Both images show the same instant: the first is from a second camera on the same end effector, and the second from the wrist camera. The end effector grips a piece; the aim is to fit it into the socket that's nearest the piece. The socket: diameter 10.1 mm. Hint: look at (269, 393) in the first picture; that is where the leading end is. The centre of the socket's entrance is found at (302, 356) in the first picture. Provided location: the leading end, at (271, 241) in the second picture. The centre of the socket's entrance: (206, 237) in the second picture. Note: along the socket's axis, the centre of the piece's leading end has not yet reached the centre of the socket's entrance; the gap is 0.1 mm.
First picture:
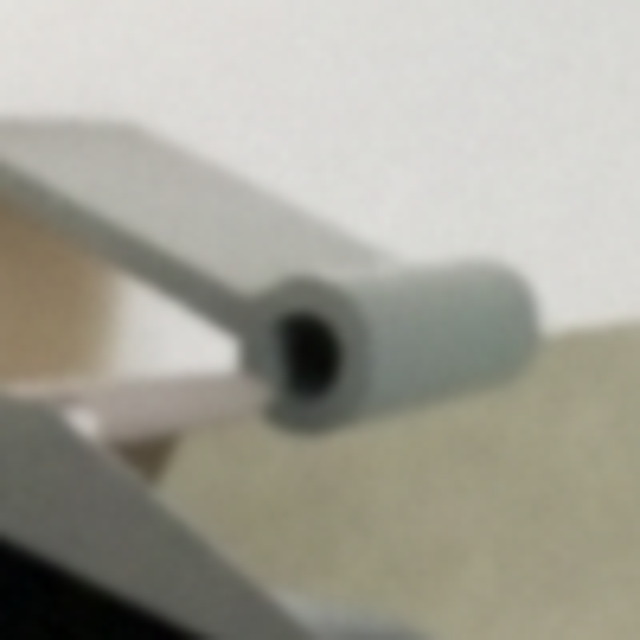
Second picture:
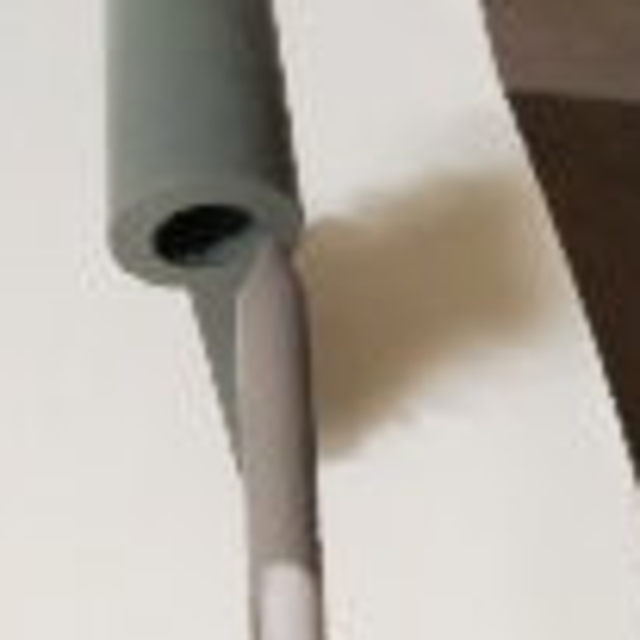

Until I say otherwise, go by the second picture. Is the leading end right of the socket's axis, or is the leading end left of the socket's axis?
right
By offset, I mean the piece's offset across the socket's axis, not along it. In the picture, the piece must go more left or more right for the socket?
More left
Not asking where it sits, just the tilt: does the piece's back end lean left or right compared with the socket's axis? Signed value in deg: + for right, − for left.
-3
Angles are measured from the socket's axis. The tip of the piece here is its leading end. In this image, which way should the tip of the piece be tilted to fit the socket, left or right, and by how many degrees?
Left, 3 degrees
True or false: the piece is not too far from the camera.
False
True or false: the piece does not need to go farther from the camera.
True
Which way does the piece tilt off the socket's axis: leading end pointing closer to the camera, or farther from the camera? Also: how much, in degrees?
0°
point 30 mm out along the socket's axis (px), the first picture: (152, 382)
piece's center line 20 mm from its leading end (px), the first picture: (176, 403)
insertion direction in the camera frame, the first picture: [0.61, 0.00, 0.79]
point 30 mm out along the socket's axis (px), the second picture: (230, 483)
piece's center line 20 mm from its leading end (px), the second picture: (276, 396)
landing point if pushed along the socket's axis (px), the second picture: (270, 240)
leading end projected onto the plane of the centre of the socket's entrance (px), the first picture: (269, 393)
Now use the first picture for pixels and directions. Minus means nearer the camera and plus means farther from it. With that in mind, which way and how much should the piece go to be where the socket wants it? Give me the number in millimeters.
-5.1 mm
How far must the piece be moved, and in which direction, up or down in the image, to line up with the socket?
3.4 mm up
